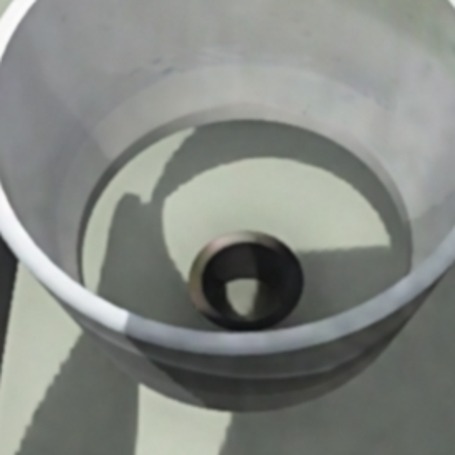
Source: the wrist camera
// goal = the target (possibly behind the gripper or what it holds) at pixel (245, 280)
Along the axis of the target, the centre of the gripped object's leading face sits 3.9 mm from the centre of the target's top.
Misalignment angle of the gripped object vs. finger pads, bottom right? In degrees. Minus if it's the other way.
0
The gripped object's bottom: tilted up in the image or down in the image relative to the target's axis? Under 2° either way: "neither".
down
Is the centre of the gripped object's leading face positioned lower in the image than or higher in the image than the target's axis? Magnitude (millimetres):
3.9 mm higher
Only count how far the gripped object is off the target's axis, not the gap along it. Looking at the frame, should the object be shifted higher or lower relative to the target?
Lower
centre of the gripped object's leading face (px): (244, 253)
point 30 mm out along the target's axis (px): (246, 239)
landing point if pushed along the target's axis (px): (244, 258)
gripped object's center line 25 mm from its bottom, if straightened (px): (244, 214)
